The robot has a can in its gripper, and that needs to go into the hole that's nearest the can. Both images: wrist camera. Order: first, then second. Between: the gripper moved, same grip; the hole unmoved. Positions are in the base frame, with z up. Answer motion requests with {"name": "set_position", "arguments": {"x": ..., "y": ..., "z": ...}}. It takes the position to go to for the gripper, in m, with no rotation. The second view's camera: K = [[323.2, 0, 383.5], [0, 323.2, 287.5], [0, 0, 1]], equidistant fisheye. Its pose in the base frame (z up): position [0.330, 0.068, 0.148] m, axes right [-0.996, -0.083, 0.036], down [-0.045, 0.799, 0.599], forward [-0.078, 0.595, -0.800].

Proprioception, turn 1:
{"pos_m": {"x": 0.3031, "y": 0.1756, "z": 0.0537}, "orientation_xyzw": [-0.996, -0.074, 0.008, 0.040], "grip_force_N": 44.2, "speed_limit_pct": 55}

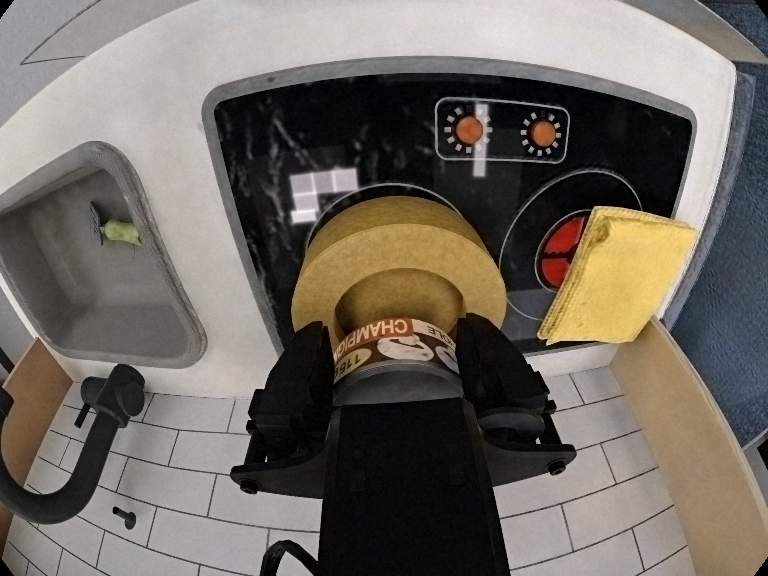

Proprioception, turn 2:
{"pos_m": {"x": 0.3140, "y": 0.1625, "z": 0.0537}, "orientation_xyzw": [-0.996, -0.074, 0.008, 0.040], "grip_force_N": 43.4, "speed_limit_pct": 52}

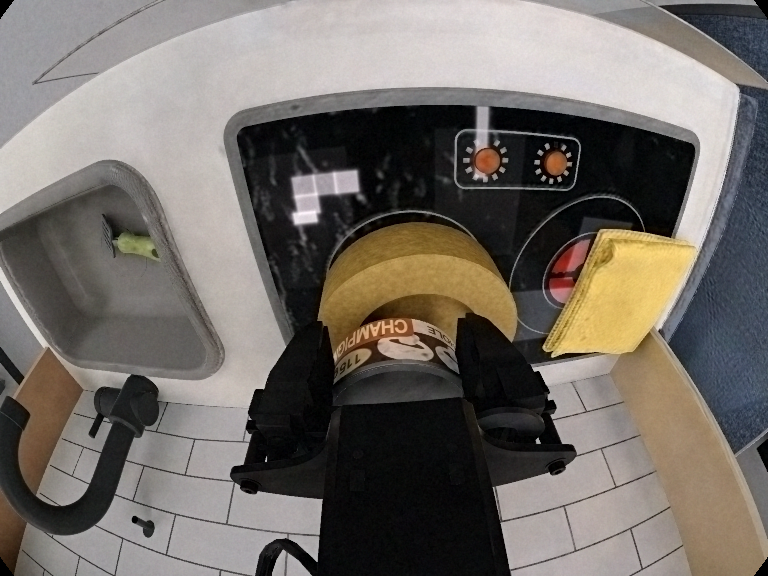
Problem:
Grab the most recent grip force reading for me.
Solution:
43.4 N

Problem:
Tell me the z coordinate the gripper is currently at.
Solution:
0.0537

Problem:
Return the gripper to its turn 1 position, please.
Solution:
{"name": "set_position", "arguments": {"x": 0.3031, "y": 0.1756, "z": 0.0537}}
